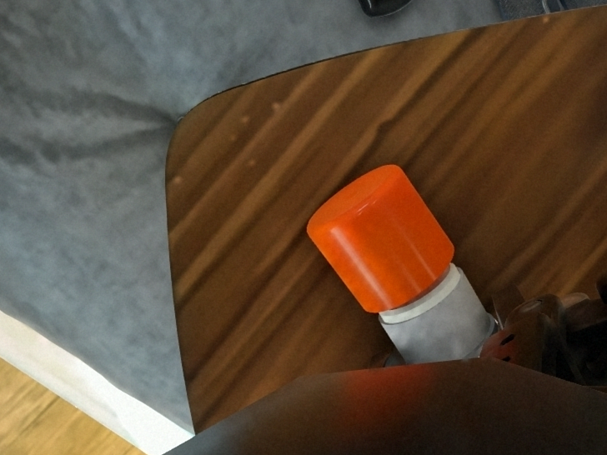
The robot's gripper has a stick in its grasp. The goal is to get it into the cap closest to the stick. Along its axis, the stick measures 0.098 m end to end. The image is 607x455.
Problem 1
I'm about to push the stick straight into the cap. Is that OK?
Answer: No. Tilt the stick's rear end 4 deg right, pivoting on its leading end. Then guide it straight in.
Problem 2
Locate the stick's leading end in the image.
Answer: (414, 284)
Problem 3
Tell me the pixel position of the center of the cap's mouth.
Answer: (408, 276)
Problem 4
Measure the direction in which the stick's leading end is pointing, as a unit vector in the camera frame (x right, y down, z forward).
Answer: [-0.49, -0.82, -0.30]
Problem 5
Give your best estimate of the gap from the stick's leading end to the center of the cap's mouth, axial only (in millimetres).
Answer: 2.6
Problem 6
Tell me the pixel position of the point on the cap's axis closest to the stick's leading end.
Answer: (414, 284)
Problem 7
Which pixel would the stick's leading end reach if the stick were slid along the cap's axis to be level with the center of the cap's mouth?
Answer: (408, 276)
